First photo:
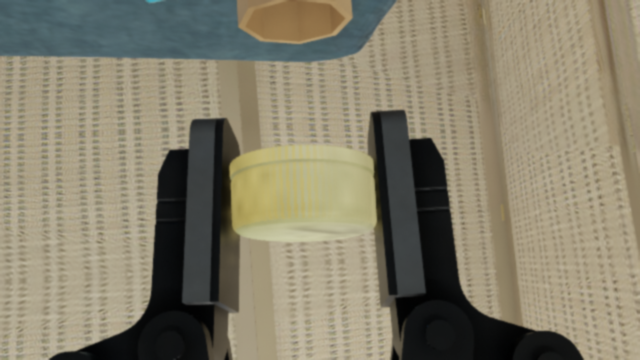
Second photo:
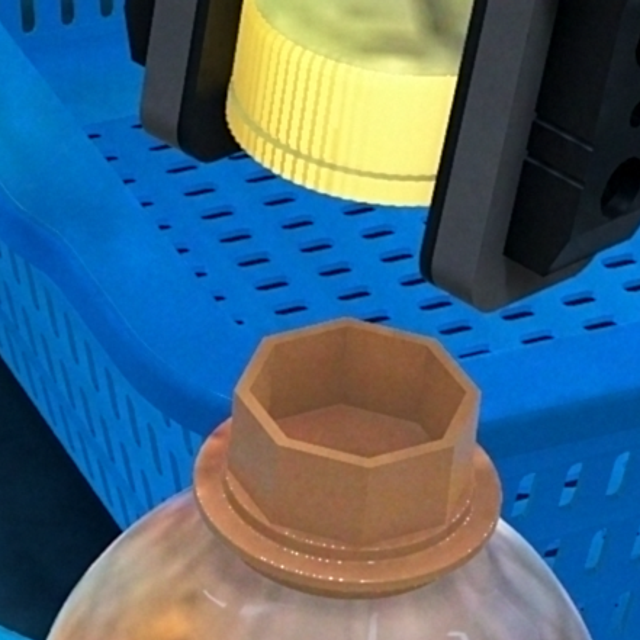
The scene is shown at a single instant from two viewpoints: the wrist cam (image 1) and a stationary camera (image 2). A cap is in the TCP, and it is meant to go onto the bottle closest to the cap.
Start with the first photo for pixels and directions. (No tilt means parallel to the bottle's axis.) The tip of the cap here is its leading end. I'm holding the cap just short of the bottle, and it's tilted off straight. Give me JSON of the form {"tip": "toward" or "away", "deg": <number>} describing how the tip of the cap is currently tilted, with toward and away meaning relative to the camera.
{"tip": "away", "deg": 5}
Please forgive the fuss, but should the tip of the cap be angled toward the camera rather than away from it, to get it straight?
Yes
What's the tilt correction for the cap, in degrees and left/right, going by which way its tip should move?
2° left
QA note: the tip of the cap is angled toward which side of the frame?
Right
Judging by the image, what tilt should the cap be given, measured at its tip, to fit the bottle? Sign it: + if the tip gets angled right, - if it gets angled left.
-2°
